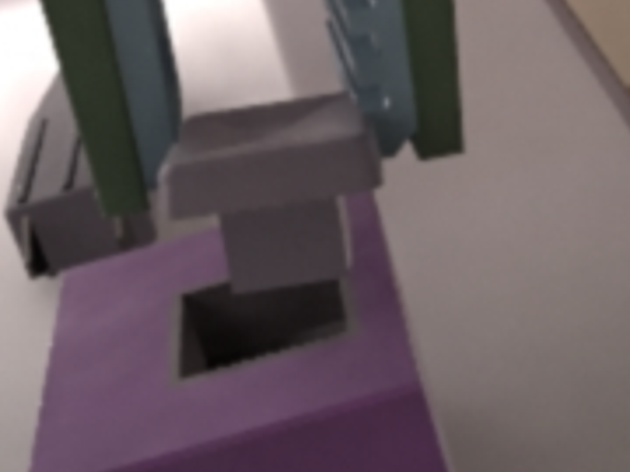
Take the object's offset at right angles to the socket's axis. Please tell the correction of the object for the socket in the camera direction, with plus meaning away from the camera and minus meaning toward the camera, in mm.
+4.8 mm
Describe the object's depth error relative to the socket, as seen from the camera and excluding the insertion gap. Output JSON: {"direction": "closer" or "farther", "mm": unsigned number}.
{"direction": "closer", "mm": 4.8}
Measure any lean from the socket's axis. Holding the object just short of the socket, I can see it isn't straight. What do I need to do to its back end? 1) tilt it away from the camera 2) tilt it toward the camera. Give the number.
2
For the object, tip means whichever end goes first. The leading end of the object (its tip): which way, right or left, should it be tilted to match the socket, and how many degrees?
Right, 8°
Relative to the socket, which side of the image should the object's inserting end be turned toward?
Right
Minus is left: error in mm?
3.7 mm
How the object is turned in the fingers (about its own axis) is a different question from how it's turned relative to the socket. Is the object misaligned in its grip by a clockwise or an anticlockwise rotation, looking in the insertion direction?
Clockwise
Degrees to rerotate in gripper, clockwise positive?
-7°
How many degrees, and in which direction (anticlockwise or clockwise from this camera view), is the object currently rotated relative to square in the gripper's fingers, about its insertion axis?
7°, clockwise
